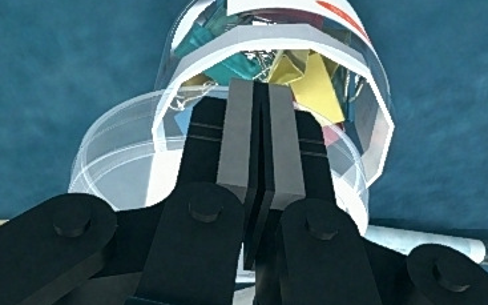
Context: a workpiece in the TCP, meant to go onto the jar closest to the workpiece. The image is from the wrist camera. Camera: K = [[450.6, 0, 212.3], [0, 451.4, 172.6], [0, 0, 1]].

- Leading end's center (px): [219, 183]
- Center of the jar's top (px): [269, 152]
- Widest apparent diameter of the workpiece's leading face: 285 px
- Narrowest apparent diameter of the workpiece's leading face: 159 px
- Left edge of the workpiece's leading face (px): [86, 180]
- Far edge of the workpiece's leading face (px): [227, 243]
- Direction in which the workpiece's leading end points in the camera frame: [0.08, -0.83, 0.56]
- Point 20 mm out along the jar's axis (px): [272, 188]
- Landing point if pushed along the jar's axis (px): [220, 154]
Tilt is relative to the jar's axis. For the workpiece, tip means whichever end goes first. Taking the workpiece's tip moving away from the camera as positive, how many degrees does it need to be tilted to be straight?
14°
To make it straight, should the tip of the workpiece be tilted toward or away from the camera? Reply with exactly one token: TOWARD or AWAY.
AWAY
